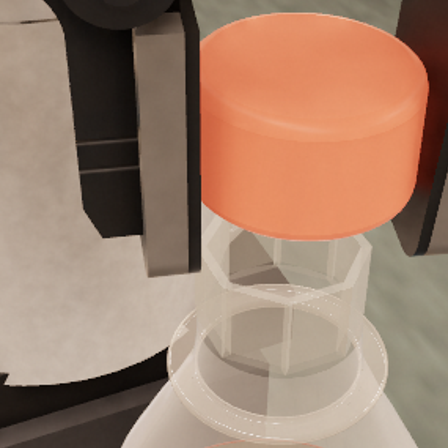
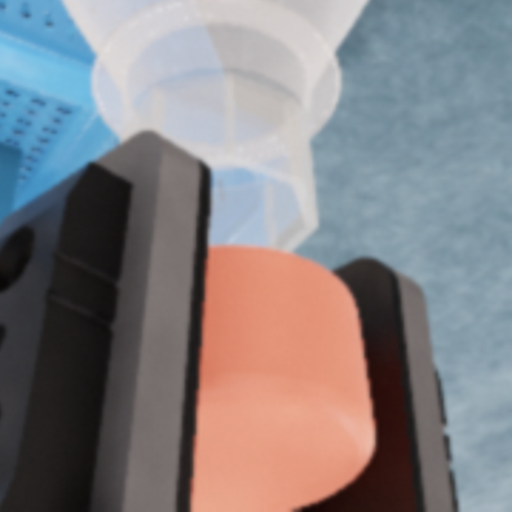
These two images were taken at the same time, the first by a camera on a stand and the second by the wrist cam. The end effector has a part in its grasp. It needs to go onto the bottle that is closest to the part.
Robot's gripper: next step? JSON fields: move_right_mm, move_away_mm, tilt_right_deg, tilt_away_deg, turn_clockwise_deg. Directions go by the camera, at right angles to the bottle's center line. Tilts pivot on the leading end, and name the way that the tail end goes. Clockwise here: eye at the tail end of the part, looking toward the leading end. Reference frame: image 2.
{"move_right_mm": -0.5, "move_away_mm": -1.6, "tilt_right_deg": -1, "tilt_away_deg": 1, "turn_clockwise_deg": 0}
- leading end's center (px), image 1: (301, 178)
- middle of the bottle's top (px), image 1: (284, 246)
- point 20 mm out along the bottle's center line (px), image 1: (292, 121)
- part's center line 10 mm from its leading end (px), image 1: (305, 111)
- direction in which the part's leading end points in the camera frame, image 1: [-0.07, 0.77, 0.64]
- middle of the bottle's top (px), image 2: (217, 221)
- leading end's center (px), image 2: (223, 316)
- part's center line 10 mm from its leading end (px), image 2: (226, 402)
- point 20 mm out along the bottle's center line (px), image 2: (219, 380)
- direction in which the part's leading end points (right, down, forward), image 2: [-0.07, -0.69, 0.72]
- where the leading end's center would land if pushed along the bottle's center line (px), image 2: (221, 229)
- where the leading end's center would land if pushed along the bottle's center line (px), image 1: (296, 248)

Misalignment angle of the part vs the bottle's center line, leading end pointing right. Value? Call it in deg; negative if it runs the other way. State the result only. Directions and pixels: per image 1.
1

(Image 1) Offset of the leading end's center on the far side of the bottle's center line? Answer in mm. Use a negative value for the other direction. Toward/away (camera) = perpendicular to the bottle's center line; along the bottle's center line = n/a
0

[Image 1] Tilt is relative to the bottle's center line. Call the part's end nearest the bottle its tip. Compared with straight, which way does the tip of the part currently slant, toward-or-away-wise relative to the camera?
Toward the camera
